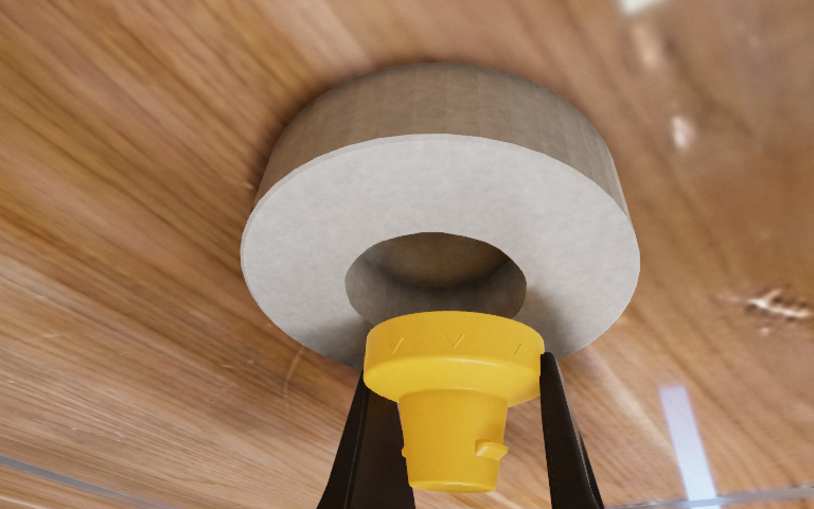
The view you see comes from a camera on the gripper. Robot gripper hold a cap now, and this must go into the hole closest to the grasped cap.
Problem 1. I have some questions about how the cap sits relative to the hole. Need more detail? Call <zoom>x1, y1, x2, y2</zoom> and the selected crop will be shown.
<zoom>260, 139, 630, 509</zoom>
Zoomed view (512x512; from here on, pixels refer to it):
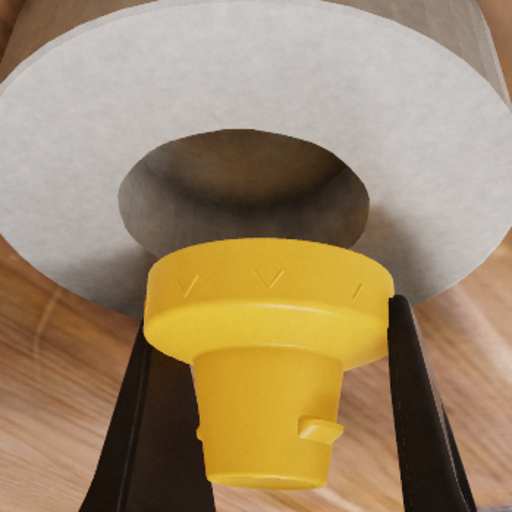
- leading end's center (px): [268, 285]
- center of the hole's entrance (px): [242, 214]
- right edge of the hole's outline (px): [369, 217]
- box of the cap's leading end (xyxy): [148, 237, 393, 320]
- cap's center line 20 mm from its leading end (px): [267, 409]
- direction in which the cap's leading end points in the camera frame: [0.06, -0.87, 0.48]
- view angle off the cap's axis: 71°
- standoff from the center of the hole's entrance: 11.4 mm
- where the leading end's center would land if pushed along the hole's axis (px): [269, 229]
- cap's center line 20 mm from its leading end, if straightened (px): [268, 401]
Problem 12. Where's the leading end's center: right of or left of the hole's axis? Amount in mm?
4.7 mm right
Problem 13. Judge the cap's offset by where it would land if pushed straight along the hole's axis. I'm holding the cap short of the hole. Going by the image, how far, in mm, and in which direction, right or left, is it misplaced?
4.7 mm, right
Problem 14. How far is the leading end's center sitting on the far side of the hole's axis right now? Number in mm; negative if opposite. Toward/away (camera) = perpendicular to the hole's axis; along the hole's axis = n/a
4.3
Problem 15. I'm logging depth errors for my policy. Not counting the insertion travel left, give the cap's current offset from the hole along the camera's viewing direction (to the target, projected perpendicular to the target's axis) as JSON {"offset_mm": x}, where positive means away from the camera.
{"offset_mm": 4.3}
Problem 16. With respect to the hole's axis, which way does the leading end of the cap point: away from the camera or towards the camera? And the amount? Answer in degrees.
11° towards
